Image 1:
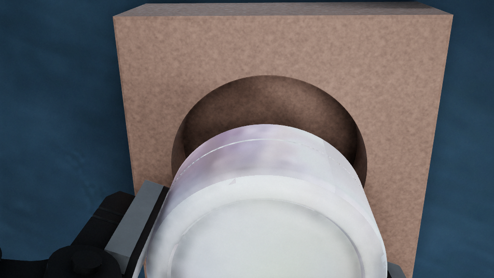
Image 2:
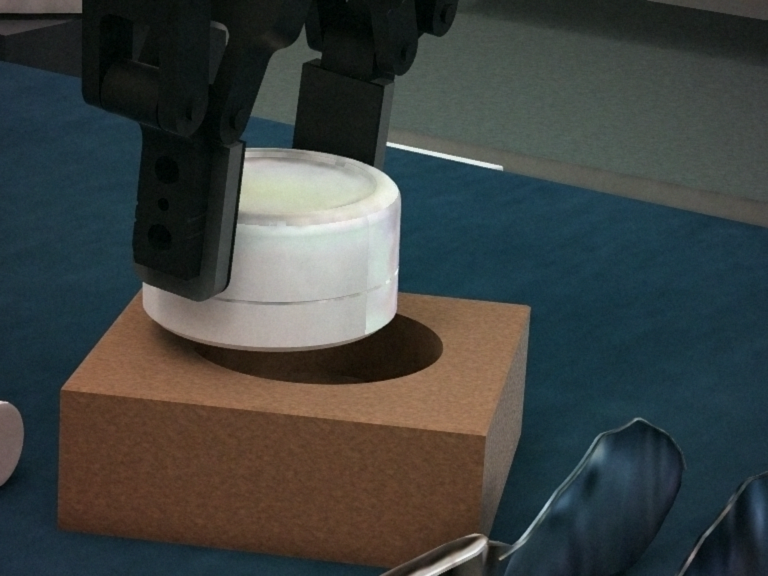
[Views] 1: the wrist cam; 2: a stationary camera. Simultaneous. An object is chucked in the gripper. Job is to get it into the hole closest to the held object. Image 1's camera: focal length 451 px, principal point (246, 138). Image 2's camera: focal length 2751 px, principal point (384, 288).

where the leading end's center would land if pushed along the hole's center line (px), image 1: (266, 202)
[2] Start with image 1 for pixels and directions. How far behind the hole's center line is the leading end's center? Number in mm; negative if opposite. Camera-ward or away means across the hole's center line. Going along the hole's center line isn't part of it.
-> 11
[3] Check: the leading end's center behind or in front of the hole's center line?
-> behind
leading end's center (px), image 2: (269, 310)
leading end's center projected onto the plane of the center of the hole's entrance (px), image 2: (268, 334)
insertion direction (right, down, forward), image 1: [0.07, -0.38, 0.92]
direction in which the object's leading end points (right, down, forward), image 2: [-0.04, 0.94, 0.33]
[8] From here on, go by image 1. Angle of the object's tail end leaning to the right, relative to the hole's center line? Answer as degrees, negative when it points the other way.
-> 1
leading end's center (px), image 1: (265, 212)
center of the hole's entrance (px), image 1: (267, 170)
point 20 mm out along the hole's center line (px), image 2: (319, 259)
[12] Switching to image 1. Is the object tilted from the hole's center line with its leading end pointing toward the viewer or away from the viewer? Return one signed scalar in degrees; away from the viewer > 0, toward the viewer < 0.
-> -1
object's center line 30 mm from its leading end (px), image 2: (272, 187)
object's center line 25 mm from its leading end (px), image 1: (265, 266)
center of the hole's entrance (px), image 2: (315, 340)
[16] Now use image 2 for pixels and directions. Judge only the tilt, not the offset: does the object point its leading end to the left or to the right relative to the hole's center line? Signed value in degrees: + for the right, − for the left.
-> 1
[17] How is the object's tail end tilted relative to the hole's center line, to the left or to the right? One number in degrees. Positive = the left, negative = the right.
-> 1
